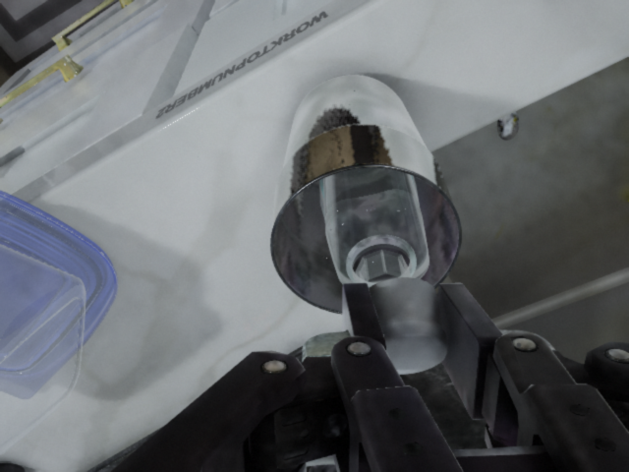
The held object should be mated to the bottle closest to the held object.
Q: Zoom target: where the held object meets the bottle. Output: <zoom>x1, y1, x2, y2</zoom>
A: <zoom>270, 180, 470, 380</zoom>
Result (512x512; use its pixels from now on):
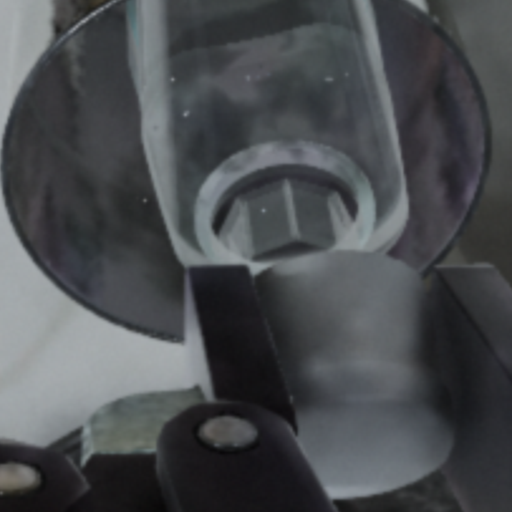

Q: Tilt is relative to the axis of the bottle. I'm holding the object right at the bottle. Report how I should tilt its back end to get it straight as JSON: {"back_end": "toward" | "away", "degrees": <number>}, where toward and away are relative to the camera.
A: {"back_end": "toward", "degrees": 14}

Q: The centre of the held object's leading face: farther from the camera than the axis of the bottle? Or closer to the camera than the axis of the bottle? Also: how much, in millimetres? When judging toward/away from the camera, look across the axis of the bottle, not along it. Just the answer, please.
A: 10 mm closer

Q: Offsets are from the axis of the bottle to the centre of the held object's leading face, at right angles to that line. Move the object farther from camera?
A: Yes

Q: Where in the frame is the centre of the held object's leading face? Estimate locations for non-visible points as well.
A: (326, 305)

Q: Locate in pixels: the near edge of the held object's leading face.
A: (317, 250)

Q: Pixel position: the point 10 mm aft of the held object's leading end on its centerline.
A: (339, 381)

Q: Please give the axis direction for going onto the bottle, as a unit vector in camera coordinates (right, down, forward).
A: [-0.01, -0.61, 0.79]

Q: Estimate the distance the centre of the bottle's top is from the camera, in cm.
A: 19.2 cm

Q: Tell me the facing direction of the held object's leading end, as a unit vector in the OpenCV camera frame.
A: [-0.05, -0.78, 0.63]

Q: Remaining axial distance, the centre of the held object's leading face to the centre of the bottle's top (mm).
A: 15 mm

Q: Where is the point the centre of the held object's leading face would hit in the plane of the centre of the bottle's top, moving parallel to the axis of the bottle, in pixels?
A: (311, 222)

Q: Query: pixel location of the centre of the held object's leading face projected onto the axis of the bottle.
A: (309, 370)

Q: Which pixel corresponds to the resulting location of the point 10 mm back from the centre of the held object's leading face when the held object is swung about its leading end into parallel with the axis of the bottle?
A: (338, 368)
